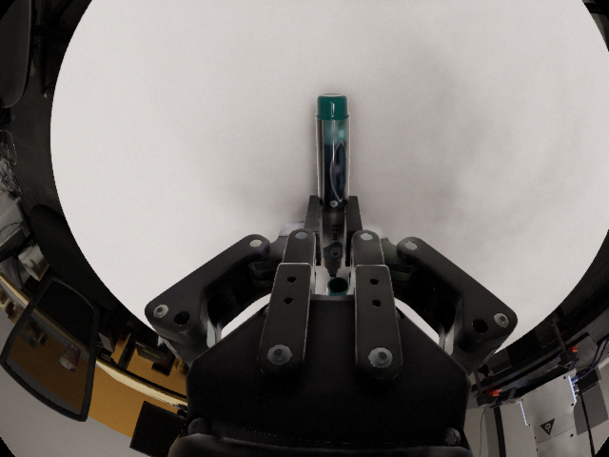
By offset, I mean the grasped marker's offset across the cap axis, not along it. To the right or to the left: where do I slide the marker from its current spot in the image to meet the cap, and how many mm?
To the right, 3.9 mm

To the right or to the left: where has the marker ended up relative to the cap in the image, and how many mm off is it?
To the left, 3.9 mm

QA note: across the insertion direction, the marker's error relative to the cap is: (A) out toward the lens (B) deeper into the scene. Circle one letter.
B

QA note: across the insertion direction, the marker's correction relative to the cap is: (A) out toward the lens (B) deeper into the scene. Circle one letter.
A

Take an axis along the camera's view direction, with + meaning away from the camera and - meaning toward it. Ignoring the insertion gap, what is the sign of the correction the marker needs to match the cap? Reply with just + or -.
-
